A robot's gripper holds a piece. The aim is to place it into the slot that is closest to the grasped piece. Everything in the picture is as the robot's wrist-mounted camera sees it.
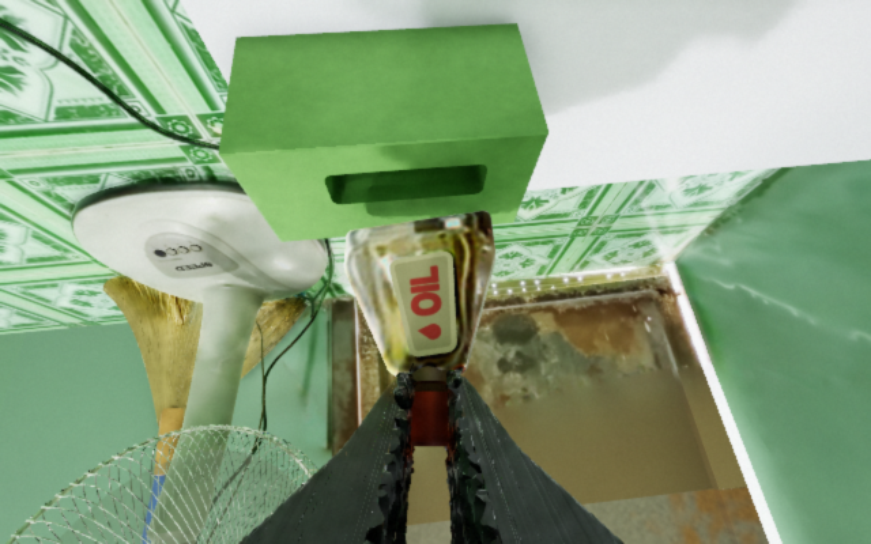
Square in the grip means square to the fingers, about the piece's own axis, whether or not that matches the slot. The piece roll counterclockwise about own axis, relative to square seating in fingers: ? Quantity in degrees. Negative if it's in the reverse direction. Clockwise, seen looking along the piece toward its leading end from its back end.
+9
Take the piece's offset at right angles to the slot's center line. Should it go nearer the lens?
Yes
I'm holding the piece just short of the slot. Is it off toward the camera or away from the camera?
It's off away from the camera.
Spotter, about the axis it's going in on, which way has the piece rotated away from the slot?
Counterclockwise
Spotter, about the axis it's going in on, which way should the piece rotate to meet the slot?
Clockwise
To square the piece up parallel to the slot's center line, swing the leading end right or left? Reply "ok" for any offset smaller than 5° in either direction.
ok
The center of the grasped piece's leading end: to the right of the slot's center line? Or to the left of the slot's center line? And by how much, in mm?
right, 2.1 mm
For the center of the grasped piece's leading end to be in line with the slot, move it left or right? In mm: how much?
left, 2.1 mm
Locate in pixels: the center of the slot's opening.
[407, 185]
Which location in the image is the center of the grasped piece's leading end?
[418, 226]
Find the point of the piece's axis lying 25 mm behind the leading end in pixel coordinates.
[425, 305]
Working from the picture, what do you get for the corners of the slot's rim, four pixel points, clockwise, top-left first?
[322, 175], [488, 163], [482, 193], [333, 205]
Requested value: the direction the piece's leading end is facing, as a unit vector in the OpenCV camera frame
[-0.09, -0.91, 0.41]
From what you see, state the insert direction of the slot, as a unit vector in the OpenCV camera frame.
[-0.11, -0.91, 0.40]
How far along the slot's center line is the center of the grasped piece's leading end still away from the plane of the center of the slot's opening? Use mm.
11.2 mm
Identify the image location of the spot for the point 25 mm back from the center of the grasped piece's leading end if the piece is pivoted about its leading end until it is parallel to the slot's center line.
[427, 305]
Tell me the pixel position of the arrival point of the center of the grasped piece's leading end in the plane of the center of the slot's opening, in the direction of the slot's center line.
[415, 195]
